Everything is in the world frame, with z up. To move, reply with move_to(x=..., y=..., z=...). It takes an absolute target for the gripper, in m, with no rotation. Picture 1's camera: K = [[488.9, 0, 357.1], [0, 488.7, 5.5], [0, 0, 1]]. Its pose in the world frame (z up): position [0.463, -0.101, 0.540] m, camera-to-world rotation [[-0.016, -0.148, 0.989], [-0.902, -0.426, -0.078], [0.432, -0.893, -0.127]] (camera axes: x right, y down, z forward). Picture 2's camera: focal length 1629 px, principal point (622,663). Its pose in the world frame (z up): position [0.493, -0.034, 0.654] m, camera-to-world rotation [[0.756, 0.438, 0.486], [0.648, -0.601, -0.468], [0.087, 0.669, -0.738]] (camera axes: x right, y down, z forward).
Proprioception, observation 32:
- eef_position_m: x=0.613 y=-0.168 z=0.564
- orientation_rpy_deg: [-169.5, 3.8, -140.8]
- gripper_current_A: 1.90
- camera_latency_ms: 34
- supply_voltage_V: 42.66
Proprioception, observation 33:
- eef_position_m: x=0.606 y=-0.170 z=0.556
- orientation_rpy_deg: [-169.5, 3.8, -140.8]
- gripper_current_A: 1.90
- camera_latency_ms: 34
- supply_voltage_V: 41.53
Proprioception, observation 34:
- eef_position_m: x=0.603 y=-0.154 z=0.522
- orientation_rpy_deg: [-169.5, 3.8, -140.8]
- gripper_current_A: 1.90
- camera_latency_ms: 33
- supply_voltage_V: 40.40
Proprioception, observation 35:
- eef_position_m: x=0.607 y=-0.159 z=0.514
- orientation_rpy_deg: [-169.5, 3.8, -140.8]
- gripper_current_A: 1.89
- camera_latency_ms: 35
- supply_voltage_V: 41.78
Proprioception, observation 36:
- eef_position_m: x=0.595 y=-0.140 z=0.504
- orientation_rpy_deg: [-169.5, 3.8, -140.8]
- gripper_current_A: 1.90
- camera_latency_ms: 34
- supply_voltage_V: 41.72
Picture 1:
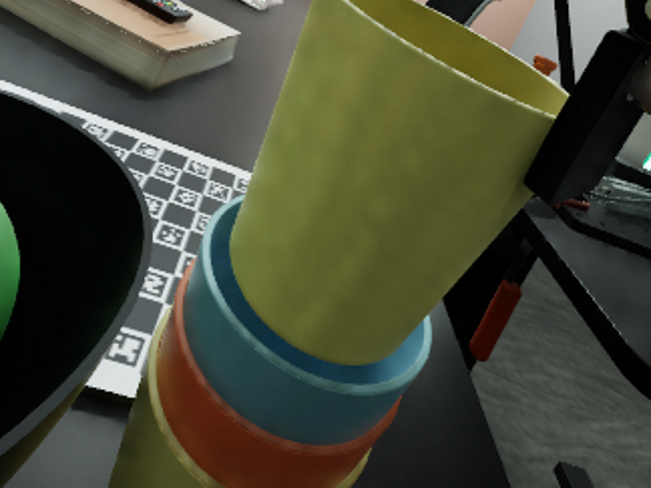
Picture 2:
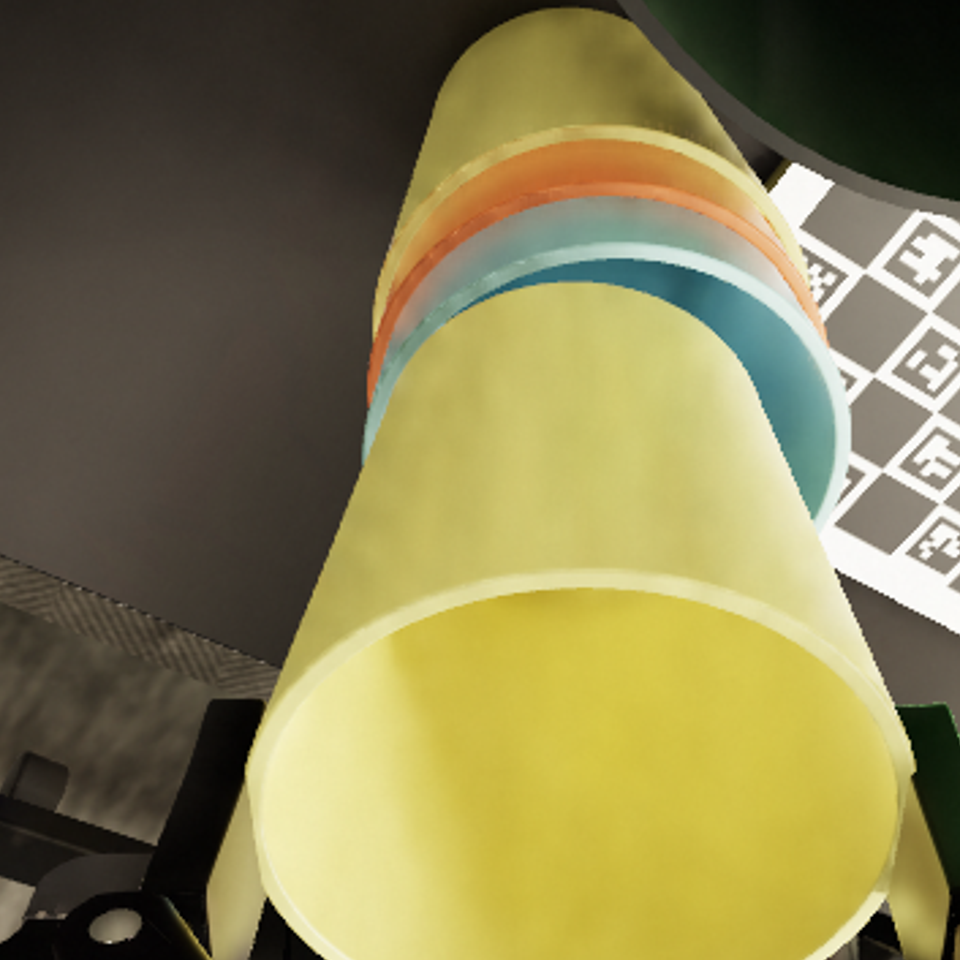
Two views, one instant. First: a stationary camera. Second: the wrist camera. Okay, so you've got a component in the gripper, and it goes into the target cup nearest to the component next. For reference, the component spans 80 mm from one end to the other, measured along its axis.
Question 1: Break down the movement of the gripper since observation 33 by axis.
x=-0.011 y=0.030 z=-0.052
